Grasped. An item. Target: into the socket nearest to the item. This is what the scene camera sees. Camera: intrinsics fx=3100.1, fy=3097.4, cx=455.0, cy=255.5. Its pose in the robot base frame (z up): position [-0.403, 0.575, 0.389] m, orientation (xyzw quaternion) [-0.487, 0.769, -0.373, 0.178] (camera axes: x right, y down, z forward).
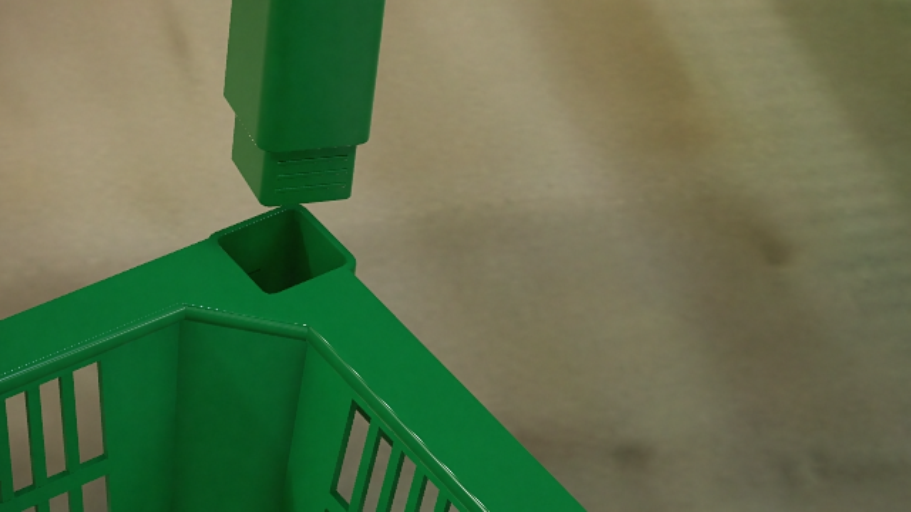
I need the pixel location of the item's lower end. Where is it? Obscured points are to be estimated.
[292, 179]
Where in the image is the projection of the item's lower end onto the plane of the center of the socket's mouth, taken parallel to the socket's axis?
[288, 233]
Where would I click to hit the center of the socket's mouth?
[282, 250]
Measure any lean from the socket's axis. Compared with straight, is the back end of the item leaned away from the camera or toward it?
Away from the camera
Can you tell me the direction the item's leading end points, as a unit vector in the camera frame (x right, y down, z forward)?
[-0.12, 0.85, 0.52]
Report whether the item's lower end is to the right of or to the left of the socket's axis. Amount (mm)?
right, 1 mm
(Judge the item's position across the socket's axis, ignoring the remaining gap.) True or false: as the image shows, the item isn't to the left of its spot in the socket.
True
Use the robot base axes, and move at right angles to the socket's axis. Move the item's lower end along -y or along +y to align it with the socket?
+y
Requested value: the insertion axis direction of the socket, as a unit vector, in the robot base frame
[0.00, 0.00, -1.00]
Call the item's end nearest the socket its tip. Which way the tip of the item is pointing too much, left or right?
It points too much to the left.
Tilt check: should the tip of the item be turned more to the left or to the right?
right
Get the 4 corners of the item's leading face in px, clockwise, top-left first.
[231, 160], [321, 151], [354, 199], [262, 208]
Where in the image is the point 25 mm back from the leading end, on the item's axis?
[306, 42]
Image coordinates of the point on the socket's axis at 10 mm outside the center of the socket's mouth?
[285, 203]
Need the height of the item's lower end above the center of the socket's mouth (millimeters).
12 mm
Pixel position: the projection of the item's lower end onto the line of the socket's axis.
[285, 195]
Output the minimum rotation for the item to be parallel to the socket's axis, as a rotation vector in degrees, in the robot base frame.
[-6, -8, 0]
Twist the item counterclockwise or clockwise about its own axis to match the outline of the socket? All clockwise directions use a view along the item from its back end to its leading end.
counterclockwise
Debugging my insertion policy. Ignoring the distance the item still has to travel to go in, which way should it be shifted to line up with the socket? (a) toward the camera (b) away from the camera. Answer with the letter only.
a
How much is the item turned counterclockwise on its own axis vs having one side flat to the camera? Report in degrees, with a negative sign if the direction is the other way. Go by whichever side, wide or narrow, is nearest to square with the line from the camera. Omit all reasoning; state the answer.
22
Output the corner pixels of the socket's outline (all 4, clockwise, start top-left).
[213, 238], [295, 205], [351, 261], [268, 295]
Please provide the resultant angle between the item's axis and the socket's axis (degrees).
10 deg
